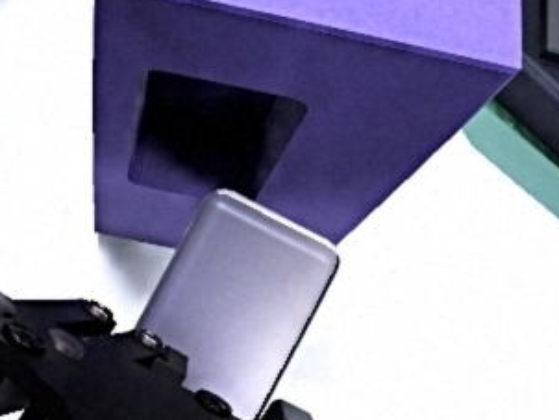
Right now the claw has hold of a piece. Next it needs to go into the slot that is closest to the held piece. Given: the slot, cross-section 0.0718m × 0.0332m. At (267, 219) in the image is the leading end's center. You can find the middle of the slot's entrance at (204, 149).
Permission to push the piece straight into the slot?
No. Tilt the piece's tail end 18° right and 14° closer to the camera, pivoting on its leading end. Move the piece 16.4 mm left. Then guide it straight in.
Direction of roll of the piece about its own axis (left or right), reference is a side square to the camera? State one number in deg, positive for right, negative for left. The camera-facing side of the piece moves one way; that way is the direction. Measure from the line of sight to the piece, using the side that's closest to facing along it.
+4
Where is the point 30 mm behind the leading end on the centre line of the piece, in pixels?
(204, 339)
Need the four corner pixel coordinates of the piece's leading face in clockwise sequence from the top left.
(219, 182), (345, 247), (301, 245), (211, 198)
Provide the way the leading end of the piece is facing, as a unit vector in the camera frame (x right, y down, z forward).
[0.46, -0.86, 0.22]
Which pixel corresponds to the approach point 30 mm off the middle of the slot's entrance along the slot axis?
(180, 278)
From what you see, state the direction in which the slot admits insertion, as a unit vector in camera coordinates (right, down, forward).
[0.15, -0.87, 0.46]
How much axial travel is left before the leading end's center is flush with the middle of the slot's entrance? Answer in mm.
13.5 mm
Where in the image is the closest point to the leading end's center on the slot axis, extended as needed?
(193, 206)
